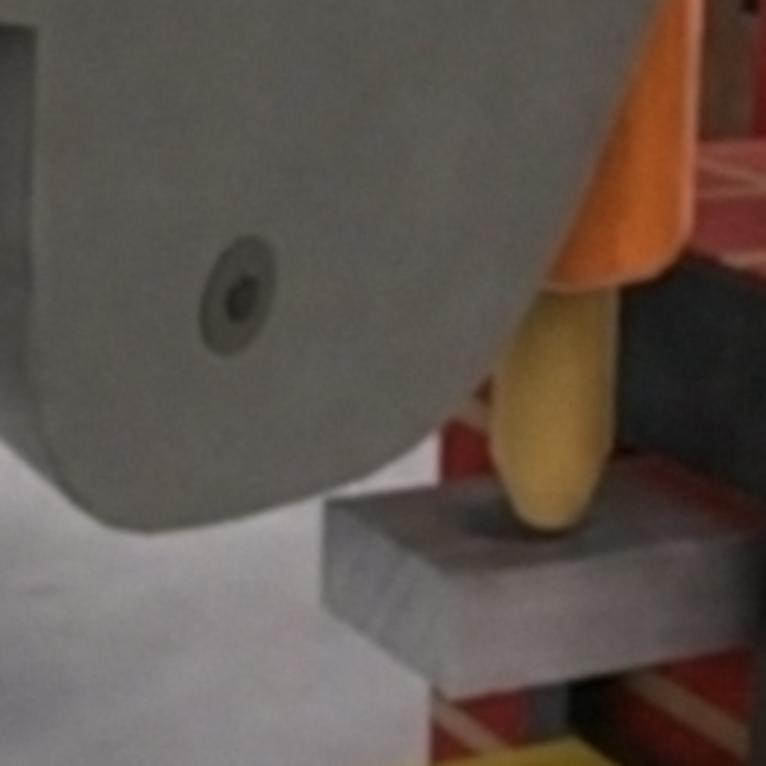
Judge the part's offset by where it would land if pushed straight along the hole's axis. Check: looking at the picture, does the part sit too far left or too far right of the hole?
Too far right

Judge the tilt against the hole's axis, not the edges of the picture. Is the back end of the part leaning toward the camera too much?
Yes

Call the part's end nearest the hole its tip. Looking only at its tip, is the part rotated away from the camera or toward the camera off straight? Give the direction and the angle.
Away from the camera, 6.7°

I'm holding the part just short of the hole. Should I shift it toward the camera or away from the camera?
I should shift it away from the camera.

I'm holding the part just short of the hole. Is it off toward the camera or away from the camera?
It's off toward the camera.
